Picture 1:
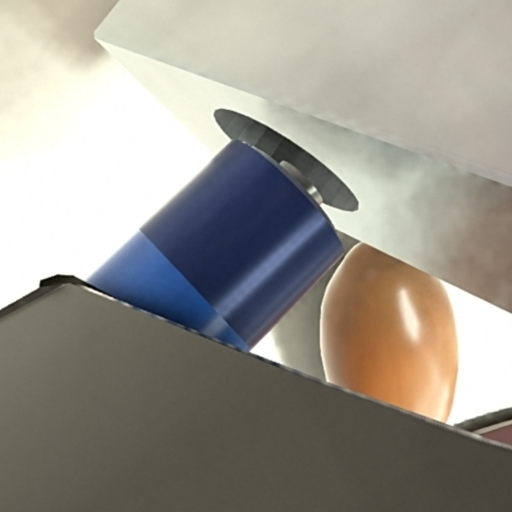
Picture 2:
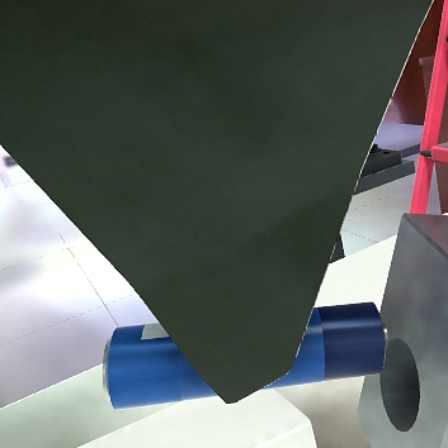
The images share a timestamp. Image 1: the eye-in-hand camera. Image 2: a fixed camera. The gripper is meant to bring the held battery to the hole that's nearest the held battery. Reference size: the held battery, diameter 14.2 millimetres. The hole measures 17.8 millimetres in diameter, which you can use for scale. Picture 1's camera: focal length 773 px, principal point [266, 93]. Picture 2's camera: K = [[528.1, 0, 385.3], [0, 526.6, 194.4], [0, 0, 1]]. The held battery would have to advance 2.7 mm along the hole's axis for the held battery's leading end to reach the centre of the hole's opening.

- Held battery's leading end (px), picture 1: [302, 181]
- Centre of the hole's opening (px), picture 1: [284, 161]
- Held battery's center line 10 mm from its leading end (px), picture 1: [221, 260]
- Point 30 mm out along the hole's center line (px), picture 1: [105, 425]
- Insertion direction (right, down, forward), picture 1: [0.55, -0.79, 0.27]
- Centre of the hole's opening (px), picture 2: [398, 383]
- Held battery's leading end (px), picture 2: [384, 336]
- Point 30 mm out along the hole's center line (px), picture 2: [246, 398]
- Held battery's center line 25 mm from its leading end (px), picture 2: [257, 351]
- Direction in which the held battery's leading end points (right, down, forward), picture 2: [0.96, -0.04, 0.26]
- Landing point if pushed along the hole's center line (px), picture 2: [396, 335]
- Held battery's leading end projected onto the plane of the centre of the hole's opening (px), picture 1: [317, 157]
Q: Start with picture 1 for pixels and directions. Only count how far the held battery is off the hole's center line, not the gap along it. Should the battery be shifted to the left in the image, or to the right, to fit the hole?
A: It should be shifted to the left.
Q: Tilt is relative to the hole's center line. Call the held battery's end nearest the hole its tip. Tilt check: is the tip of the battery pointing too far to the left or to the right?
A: right
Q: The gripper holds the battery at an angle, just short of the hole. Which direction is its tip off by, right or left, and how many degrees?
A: Right, 12 degrees
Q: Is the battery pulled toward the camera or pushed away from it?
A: pulled
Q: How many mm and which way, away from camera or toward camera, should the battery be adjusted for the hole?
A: 9.0 mm away from the camera.
